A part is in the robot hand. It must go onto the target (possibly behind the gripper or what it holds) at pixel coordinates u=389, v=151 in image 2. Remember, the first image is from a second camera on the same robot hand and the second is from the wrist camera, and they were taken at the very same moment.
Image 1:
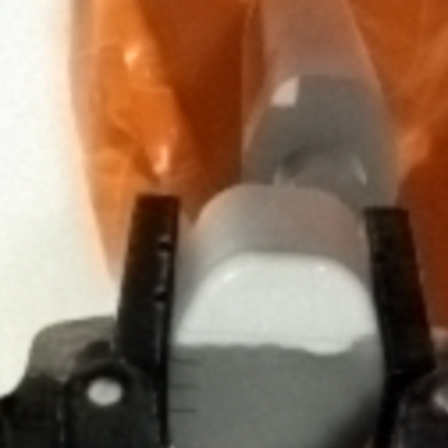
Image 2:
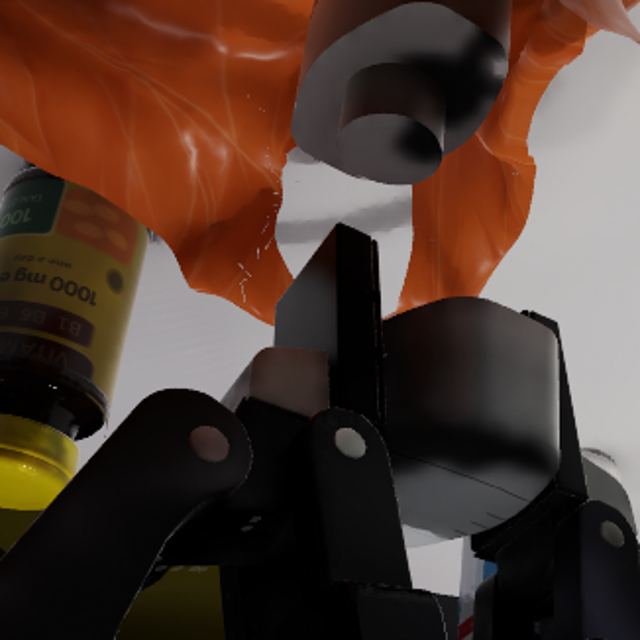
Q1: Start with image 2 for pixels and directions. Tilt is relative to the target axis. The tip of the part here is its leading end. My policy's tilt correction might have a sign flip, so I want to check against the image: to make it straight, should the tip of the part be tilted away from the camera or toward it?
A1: The tip should be tilted toward the camera.

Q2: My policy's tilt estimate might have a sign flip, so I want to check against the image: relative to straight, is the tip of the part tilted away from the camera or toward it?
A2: The tip is tilted away from the camera.

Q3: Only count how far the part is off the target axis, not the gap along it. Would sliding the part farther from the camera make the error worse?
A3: Yes

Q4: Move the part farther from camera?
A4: No

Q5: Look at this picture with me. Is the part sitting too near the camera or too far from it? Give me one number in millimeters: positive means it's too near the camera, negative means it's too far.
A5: -6.1 mm

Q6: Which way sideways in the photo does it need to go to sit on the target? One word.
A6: left
